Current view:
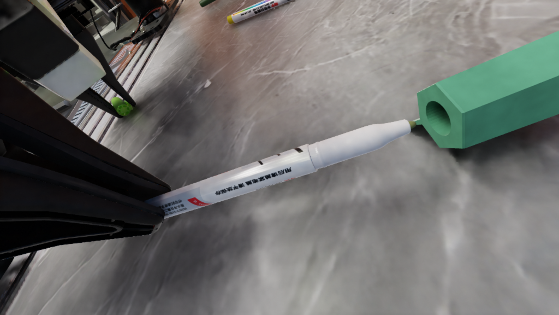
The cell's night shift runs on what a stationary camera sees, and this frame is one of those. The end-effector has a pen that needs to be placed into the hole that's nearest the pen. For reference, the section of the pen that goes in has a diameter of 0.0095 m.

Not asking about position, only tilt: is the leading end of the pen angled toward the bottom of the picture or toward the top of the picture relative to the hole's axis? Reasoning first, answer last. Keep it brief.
Leading end at (416, 123)
50 mm back along its center line: (266, 172)
If it were straight, that would be at (264, 183)
The difference has a component of 10.2 px toward the top of the picture
At about 2.87 px/mm, that's 10.2 / 2.87 = 3.6 mm
Its back end leans asin(3.6 / 50) = 4° that way, so its leading end points toward the bottom of the picture
So: Down
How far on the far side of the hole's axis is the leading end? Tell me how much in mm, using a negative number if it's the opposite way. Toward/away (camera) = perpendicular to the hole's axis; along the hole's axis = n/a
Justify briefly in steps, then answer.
Leading end at (416, 123), hole at (437, 118)
Gap along the axis ≈ 6.9 mm
Pushed straight in, it lands at (440, 113)
Its miss has a component of 4.6 px nearer to the camera
Scale that way ≈ 1.88 px/mm
Offset = 4.6 / 1.88 = 2.4 mm
So: -2.4
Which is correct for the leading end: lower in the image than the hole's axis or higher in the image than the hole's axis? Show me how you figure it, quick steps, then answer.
Leading end at (416, 123), hole at (437, 118)
Gap along the axis ≈ 6.9 mm
Pushed straight in, it lands at (440, 113)
Its miss has a component of 3.6 px toward the top of the picture
Scale that way ≈ 3.4 px/mm
Offset = 3.6 / 3.4 = 1.1 mm
So: Higher
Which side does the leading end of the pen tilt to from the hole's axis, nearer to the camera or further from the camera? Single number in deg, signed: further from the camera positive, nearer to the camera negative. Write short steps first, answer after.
Leading end at (416, 123)
50 mm back along its center line: (266, 172)
If it were straight, that would be at (264, 183)
The difference has a component of 4.2 px further from the camera
At about 0.77 px/mm, that's 4.2 / 0.77 = 5.5 mm
Its back end leans asin(5.5 / 50) = 6° that way, so its leading end points nearer to the camera
So: -6
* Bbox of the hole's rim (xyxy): [425, 101, 451, 135]
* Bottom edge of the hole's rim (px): (445, 135)
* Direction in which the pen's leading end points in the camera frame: [0.91, -0.31, -0.29]
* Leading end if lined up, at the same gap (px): (414, 127)
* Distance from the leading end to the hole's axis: 2.7 mm
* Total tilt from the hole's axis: 7 deg
